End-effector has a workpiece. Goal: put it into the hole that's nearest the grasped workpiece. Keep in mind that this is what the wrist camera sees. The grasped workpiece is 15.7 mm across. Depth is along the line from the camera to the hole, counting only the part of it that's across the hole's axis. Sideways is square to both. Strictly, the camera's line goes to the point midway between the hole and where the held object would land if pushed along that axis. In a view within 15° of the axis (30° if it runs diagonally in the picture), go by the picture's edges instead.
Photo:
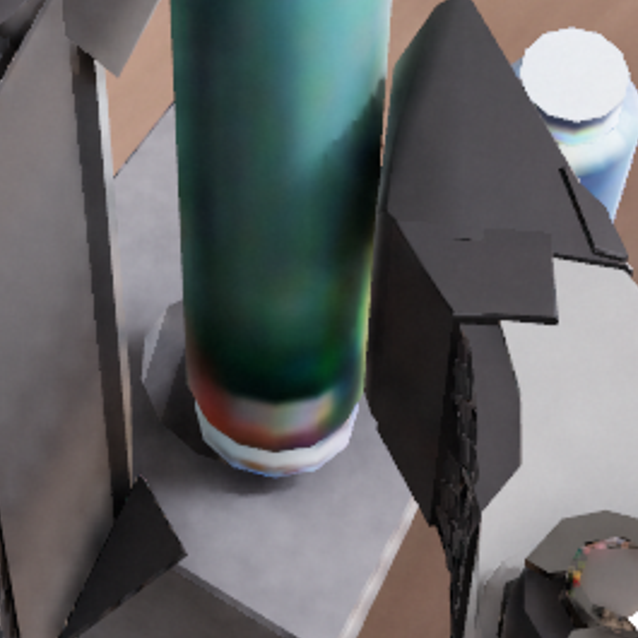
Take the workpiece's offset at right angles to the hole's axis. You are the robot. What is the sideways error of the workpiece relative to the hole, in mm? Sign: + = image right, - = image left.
+3.6 mm
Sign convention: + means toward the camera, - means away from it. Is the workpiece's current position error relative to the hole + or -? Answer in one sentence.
The error is +.
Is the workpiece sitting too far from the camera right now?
No
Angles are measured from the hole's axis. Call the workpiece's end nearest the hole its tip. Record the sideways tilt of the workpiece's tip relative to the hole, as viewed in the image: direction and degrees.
Right, 13°
